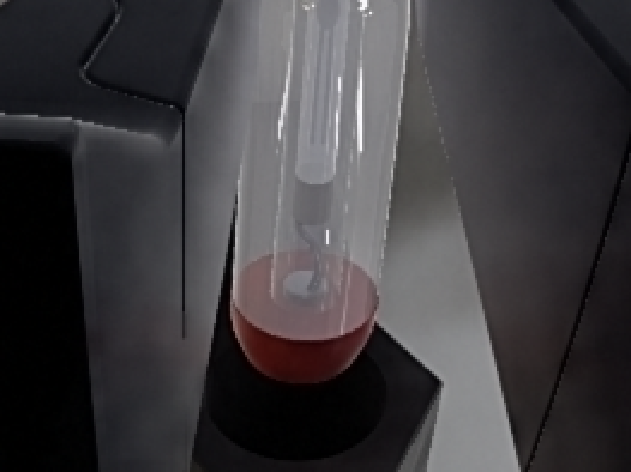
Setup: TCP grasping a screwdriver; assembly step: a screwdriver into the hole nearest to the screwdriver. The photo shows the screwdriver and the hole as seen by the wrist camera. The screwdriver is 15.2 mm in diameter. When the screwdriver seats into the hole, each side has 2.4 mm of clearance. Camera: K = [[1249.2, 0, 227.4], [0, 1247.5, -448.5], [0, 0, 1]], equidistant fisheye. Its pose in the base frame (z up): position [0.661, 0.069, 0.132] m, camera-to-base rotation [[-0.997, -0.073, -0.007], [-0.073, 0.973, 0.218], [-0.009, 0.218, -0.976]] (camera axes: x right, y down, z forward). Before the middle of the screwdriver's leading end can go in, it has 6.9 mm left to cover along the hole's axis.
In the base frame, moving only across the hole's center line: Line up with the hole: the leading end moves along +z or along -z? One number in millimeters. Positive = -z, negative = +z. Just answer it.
0
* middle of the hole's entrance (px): (295, 391)
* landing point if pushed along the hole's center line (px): (296, 388)
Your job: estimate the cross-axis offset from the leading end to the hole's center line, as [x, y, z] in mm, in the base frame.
[0.1, 0.0, 0.5]
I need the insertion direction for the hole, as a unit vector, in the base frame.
[-0.06, 1.00, 0.00]
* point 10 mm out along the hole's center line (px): (299, 335)
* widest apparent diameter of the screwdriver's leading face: 118 px
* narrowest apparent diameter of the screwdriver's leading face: 76 px
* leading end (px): (299, 350)
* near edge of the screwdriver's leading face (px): (296, 389)
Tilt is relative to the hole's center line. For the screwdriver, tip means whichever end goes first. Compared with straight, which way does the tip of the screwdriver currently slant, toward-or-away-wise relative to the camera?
Toward the camera
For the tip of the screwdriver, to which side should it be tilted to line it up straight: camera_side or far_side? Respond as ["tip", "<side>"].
["tip", "far_side"]
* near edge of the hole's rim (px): (289, 460)
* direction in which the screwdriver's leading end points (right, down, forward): [-0.04, 0.99, 0.13]
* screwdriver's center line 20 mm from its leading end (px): (312, 210)
